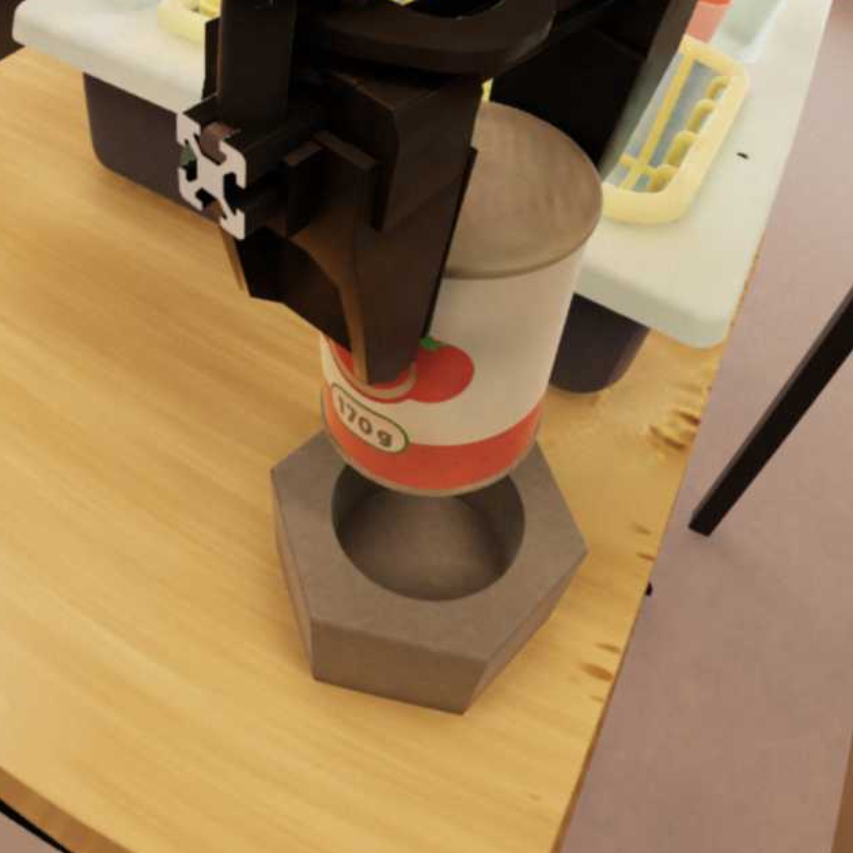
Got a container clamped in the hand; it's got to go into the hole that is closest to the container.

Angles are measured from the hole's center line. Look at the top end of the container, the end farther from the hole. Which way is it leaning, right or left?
Left

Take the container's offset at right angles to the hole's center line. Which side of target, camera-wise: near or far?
Far.

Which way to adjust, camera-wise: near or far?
Near.

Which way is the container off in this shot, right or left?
It's off to the left.
